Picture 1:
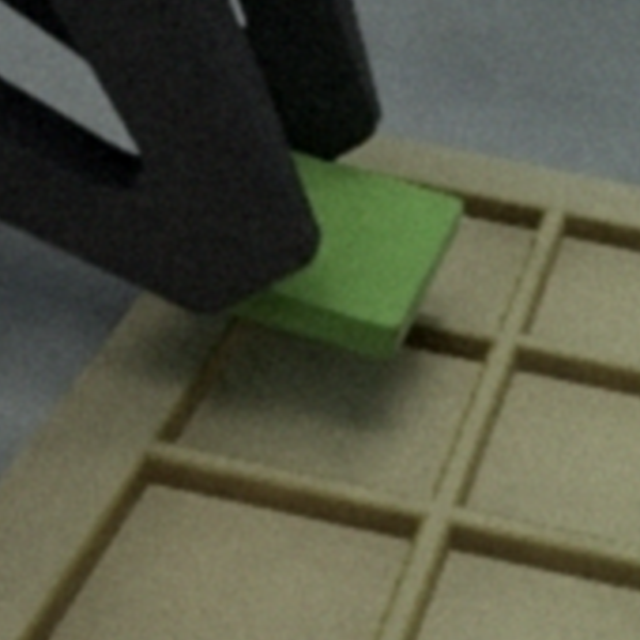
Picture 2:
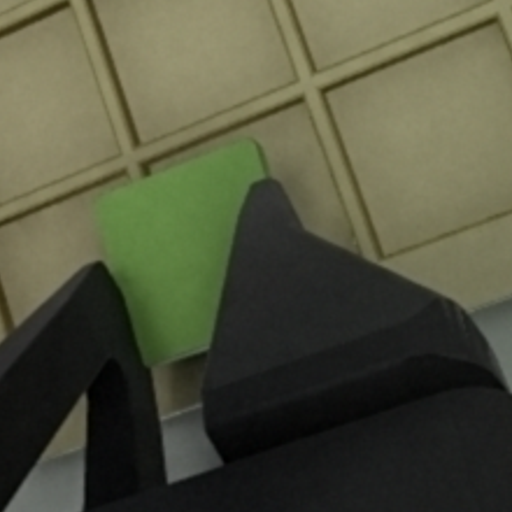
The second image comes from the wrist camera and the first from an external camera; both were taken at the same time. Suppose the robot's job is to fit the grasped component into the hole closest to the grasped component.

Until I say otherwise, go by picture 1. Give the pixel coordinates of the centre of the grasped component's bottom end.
[305, 255]
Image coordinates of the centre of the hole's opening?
[336, 386]
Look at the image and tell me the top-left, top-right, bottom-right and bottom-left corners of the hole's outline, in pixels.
[256, 290], [493, 340], [430, 497], [158, 438]
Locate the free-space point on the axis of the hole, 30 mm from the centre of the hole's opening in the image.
[350, 110]
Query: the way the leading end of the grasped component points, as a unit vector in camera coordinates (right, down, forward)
[-0.23, 0.76, 0.60]
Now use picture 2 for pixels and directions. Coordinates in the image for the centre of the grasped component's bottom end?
[204, 255]
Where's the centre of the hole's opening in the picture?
[248, 212]
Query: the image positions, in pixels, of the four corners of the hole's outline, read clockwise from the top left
[140, 163], [302, 96], [363, 264], [194, 326]
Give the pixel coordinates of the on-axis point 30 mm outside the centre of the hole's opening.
[179, 198]
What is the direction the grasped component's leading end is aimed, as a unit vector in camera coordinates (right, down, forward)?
[0.33, 0.15, 0.93]
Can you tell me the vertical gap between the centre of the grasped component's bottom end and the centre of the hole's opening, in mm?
11.0
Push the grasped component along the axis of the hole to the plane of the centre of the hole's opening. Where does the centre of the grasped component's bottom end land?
[228, 257]
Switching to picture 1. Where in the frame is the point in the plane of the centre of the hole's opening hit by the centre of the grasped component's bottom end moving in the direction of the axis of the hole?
[302, 347]
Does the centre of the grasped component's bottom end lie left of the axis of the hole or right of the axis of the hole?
Left
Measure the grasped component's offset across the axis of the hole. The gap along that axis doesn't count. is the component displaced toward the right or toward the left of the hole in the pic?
toward the left
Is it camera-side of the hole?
No.
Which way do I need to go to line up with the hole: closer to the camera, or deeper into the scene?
Closer to the camera.
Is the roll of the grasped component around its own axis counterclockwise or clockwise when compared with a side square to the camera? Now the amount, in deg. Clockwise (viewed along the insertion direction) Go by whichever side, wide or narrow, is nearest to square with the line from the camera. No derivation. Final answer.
14° clockwise
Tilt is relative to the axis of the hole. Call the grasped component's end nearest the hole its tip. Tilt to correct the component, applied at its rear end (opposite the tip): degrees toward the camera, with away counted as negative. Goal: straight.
-2°
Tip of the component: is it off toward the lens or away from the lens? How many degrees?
Away from the lens, 2°
